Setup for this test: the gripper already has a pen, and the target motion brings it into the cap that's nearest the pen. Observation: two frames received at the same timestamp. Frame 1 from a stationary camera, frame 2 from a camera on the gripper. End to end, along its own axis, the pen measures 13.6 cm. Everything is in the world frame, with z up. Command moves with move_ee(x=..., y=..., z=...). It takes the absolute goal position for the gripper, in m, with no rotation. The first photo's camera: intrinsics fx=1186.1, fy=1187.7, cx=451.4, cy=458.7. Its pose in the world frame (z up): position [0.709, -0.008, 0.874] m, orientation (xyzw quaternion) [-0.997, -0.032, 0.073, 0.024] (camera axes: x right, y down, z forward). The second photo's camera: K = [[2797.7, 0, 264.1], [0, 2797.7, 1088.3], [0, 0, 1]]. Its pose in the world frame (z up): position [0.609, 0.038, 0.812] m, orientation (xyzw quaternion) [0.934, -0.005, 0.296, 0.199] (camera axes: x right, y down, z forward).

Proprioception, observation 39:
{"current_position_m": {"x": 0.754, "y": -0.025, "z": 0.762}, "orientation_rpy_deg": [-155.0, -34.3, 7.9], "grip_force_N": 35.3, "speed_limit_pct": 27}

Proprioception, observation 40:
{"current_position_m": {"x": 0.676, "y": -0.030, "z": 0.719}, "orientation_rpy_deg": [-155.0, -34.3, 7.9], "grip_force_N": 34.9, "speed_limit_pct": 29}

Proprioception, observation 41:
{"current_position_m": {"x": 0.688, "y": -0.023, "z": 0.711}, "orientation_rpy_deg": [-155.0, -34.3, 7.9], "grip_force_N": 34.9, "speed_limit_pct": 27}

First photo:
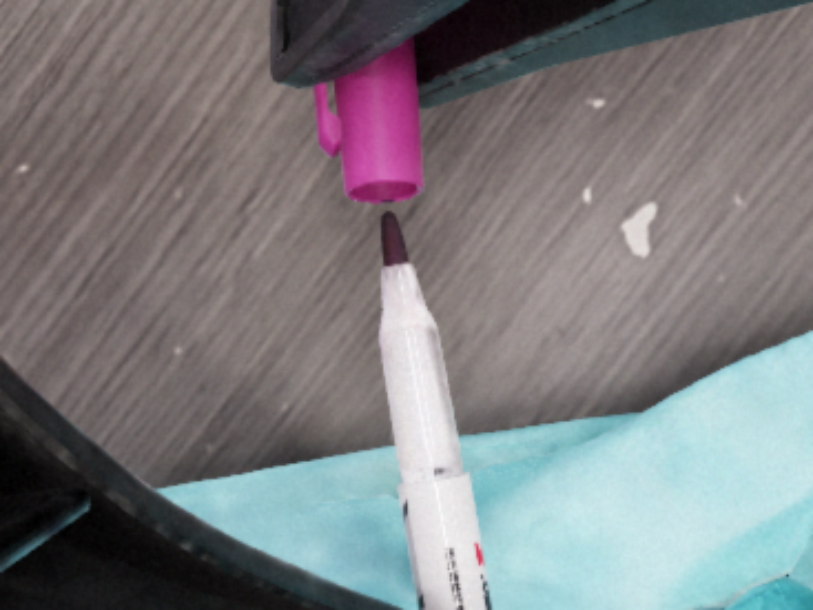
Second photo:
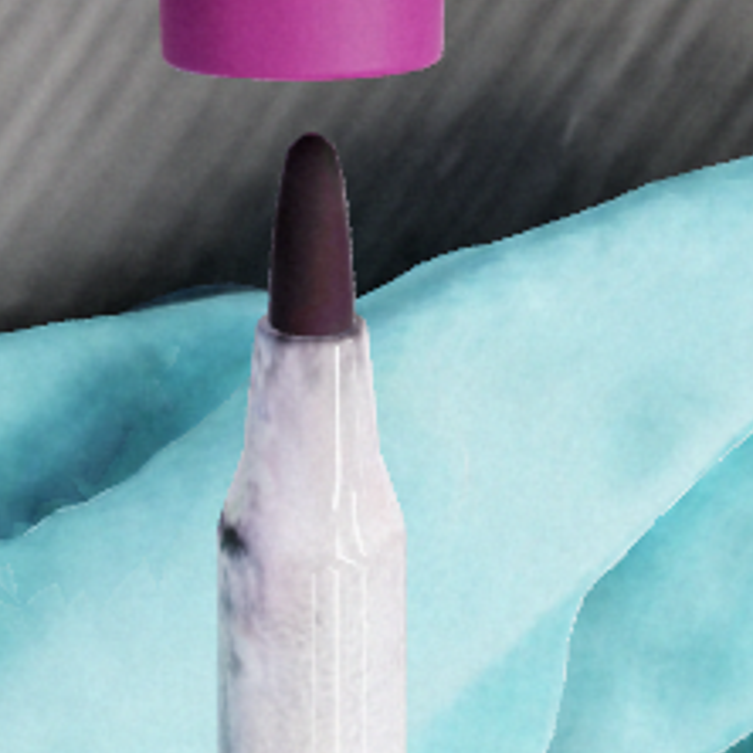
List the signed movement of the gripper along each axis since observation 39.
{"x": -0.066, "y": 0.002, "z": -0.051}
